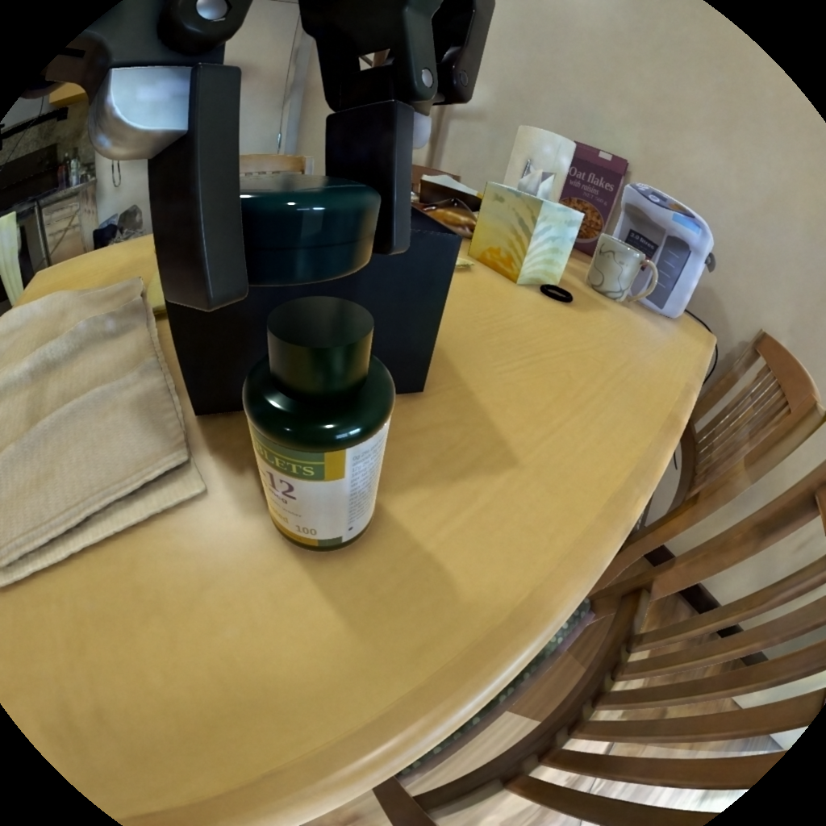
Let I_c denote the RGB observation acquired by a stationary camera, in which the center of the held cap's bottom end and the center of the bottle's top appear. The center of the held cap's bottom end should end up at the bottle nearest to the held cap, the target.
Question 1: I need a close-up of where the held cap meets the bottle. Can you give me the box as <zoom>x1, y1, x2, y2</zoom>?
<zoom>110, 100, 500, 490</zoom>
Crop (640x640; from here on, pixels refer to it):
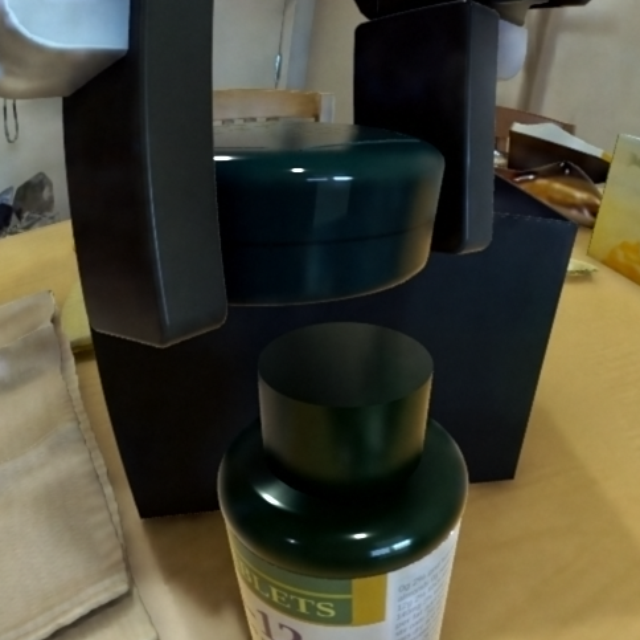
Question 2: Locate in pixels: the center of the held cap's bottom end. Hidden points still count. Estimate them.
[280, 250]
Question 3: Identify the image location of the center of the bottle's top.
[345, 359]
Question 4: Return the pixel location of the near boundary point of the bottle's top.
[349, 407]
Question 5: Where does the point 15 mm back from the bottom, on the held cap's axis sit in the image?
[286, 139]
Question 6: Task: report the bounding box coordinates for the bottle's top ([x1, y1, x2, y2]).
[258, 322, 432, 407]
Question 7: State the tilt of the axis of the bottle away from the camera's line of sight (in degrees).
62°
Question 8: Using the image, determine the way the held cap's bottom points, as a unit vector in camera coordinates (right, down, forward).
[-0.19, 0.72, 0.67]
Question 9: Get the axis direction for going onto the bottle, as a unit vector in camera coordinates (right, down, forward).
[-0.18, 0.72, 0.67]
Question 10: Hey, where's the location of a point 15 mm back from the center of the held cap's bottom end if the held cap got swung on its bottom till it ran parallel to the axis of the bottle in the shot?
[285, 139]
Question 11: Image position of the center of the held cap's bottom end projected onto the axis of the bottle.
[354, 225]
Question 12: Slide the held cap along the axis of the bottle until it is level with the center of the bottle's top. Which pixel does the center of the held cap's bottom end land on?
[282, 401]
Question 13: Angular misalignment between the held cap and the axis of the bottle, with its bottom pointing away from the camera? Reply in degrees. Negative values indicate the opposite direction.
0
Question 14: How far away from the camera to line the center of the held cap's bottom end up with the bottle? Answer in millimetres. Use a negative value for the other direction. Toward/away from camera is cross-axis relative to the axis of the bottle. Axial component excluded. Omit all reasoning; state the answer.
+13
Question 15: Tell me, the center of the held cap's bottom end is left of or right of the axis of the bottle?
Left
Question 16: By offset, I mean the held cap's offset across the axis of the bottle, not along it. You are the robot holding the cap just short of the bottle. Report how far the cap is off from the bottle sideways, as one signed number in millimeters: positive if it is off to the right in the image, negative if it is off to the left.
-10 mm
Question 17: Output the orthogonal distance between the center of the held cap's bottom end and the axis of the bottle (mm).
17 mm
